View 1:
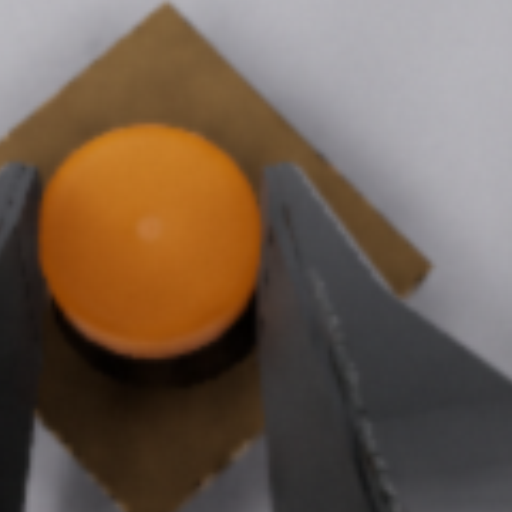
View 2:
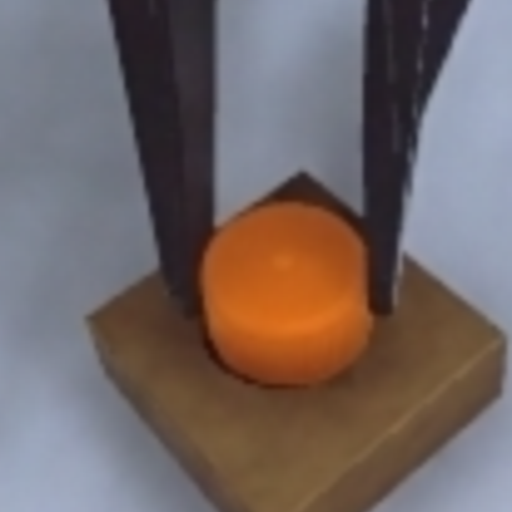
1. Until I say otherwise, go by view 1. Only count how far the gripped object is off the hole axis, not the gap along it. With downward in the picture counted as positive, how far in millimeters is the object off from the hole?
-1.9 mm

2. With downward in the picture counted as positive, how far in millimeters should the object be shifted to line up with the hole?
+1.9 mm

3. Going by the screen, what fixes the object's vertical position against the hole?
Bring it lower

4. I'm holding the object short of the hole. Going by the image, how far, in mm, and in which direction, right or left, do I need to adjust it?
1.0 mm, right

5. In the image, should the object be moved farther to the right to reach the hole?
Yes
